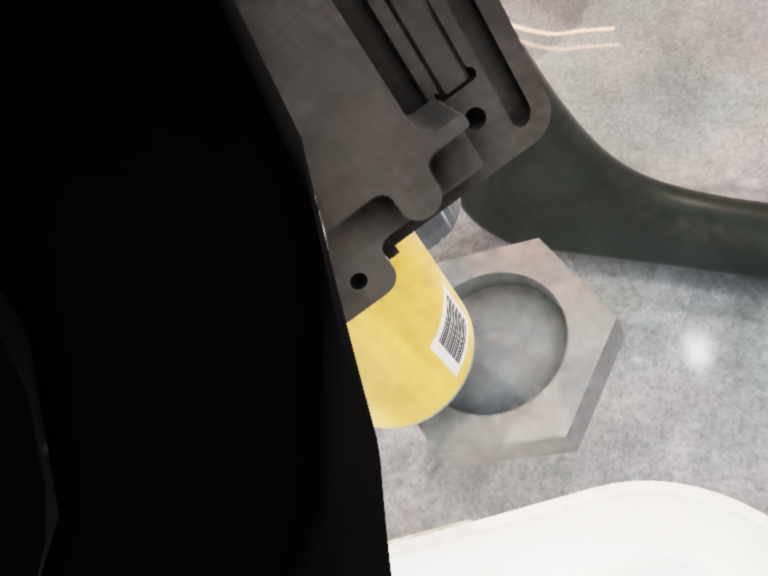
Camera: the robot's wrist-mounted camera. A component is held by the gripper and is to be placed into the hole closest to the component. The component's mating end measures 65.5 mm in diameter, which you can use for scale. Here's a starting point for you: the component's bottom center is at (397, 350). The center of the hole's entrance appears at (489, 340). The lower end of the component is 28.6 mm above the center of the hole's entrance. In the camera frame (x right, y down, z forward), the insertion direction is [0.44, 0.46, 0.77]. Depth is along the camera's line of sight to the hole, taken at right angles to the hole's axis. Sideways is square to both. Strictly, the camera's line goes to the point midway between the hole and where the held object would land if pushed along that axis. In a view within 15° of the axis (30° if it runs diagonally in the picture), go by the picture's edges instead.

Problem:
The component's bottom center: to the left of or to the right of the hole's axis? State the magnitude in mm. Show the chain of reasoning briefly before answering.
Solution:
Bottom at (397, 350), hole at (489, 340)
Gap along the axis ≈ 28.6 mm
Pushed straight in, it lands at (424, 375)
Its miss has a component of 71.6 px left
Scale that way ≈ 2.3 px/mm
Offset = 71.6 / 2.3 = 31.1 mm
Answer: left, 31.1 mm
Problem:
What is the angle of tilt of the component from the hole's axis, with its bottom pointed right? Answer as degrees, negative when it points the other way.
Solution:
-1
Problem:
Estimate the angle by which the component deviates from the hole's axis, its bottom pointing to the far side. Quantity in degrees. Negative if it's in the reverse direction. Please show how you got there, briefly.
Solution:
If it were straight, the component would be seen about 35° from end-on
It's seen about 29° from end-on
Its top leans 35 - 29 = 6° to the near side, so its bottom points to the far side
Answer: 6
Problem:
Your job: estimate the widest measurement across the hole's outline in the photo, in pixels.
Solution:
156 px
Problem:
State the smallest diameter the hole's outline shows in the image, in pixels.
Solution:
135 px
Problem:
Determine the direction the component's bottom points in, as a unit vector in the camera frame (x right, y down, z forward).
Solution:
[0.37, 0.42, 0.83]
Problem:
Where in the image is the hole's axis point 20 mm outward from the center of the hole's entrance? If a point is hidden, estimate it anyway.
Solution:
(473, 320)
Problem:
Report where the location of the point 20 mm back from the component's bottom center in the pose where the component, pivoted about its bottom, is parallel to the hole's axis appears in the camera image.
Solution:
(375, 329)
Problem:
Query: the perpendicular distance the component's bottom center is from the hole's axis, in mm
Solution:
32.5 mm
